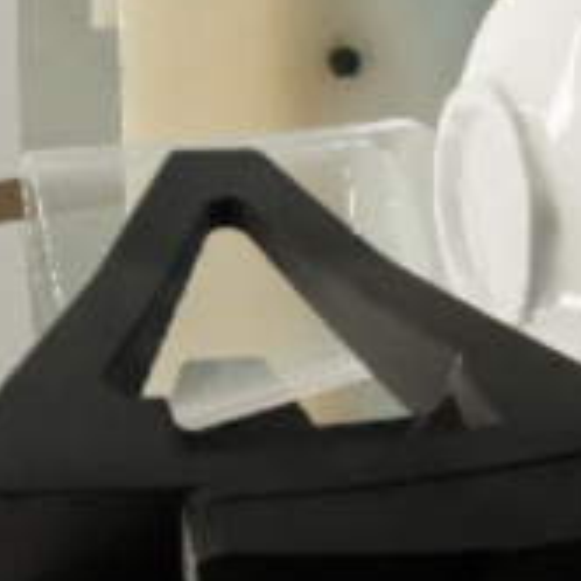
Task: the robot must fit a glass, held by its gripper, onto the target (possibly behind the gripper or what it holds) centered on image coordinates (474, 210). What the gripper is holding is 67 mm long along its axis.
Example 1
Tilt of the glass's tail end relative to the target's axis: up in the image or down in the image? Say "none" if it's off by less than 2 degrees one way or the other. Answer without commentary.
down
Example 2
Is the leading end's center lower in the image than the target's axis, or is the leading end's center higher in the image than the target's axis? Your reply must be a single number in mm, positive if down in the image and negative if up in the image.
+2.8
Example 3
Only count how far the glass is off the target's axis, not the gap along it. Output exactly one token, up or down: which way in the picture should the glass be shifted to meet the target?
up
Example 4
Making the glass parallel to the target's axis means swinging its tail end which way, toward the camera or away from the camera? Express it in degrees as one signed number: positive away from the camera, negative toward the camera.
+7
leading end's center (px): (435, 230)
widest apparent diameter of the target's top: 257 px
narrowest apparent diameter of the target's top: 92 px
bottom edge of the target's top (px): (489, 340)
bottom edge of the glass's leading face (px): (460, 339)
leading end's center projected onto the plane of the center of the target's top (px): (473, 226)
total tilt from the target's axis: 9 degrees
